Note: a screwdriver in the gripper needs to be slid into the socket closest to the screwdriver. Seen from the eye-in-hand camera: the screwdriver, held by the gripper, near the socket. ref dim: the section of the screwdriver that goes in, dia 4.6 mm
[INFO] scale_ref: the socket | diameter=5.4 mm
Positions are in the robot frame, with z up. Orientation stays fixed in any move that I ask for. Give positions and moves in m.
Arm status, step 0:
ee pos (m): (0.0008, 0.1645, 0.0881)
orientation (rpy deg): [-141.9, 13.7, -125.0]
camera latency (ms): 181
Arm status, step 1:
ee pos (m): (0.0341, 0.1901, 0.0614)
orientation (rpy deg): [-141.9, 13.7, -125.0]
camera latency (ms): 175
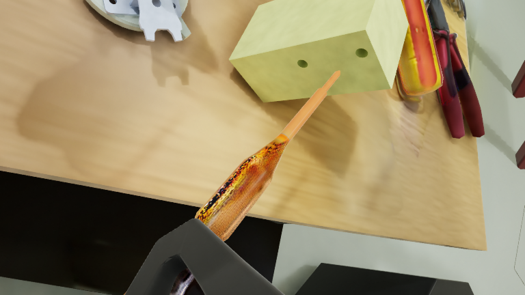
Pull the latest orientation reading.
[-141.9, 13.7, -125.0]

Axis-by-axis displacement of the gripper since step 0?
(0.0333, 0.0256, -0.0267)
